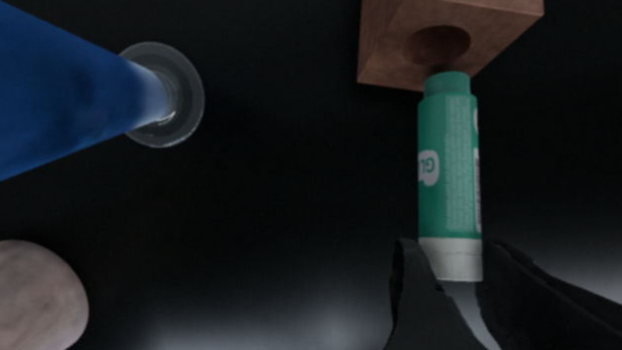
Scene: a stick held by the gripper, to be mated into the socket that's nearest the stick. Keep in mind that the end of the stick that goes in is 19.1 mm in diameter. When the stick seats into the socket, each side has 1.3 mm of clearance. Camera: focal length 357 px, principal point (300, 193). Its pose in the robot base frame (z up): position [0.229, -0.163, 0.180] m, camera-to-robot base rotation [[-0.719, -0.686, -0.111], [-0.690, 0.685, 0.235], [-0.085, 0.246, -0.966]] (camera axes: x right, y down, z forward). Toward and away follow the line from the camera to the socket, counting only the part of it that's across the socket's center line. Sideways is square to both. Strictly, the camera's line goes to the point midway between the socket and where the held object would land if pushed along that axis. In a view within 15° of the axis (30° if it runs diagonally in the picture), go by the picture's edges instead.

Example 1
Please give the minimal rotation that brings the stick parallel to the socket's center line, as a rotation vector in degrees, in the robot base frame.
[2, 3, -2]

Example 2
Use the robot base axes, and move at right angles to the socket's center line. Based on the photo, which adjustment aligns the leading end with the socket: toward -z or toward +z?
+z

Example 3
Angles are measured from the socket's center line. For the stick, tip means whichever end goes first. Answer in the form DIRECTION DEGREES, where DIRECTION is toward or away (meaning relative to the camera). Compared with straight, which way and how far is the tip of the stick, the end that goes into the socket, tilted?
toward 4

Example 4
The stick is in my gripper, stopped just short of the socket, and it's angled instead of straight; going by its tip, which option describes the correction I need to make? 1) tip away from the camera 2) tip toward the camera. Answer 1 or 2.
1

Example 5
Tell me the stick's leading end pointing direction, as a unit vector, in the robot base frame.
[0.63, -0.67, -0.39]

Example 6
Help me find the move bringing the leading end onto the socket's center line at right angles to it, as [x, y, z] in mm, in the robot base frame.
[9.1, 1.1, 10.4]

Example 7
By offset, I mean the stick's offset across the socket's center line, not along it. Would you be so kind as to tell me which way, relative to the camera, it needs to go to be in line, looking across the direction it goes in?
Toward the camera

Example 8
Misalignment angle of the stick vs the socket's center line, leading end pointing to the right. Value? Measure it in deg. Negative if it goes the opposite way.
-1

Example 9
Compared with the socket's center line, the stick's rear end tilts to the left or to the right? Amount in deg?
Right, 1 deg

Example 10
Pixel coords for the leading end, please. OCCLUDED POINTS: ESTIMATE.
(446, 81)

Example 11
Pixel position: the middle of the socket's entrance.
(434, 47)

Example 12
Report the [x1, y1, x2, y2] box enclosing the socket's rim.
[400, 25, 471, 65]

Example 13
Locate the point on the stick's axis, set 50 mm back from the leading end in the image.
(448, 222)

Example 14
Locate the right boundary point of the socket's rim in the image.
(471, 42)

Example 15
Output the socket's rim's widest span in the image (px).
71 px

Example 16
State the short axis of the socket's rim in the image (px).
39 px

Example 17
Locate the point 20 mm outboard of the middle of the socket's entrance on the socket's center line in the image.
(433, 103)

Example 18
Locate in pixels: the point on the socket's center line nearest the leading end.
(434, 62)

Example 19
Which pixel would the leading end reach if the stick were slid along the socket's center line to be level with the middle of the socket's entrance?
(446, 67)
